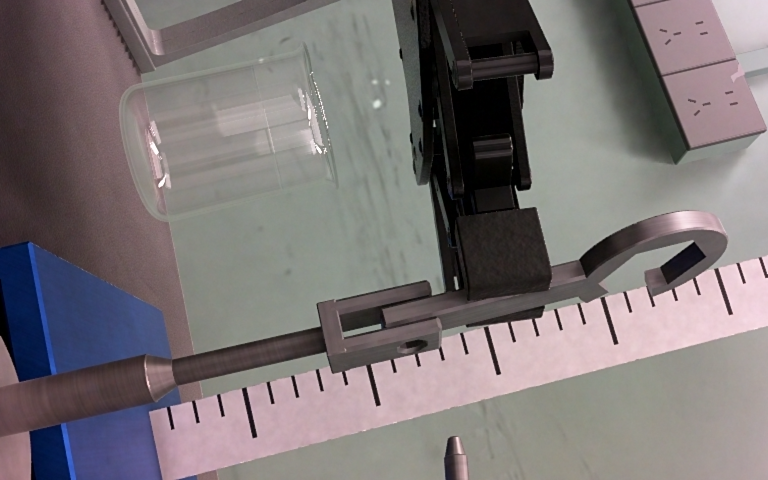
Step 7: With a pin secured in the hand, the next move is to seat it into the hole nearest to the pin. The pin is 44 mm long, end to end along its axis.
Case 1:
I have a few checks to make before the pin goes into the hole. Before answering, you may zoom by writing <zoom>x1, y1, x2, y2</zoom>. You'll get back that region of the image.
<zoom>300, 240, 540, 480</zoom>
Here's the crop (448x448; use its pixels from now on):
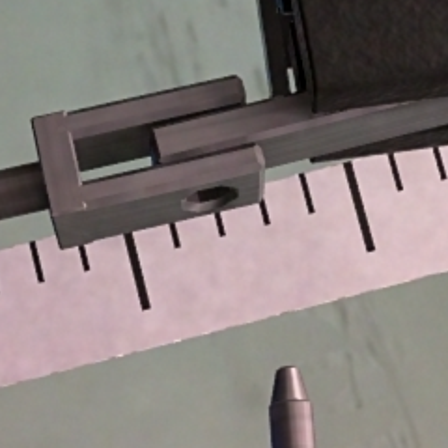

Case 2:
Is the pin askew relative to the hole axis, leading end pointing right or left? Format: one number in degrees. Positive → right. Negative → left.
10
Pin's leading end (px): (287, 368)
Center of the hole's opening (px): (209, 198)
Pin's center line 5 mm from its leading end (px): (291, 412)
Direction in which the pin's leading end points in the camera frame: [-0.04, -0.89, 0.46]
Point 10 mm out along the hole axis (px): (229, 275)
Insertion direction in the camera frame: [-0.22, -0.85, 0.48]
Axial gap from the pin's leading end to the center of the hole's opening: 22.3 mm
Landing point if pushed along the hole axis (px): (239, 190)
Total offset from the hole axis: 3.7 mm
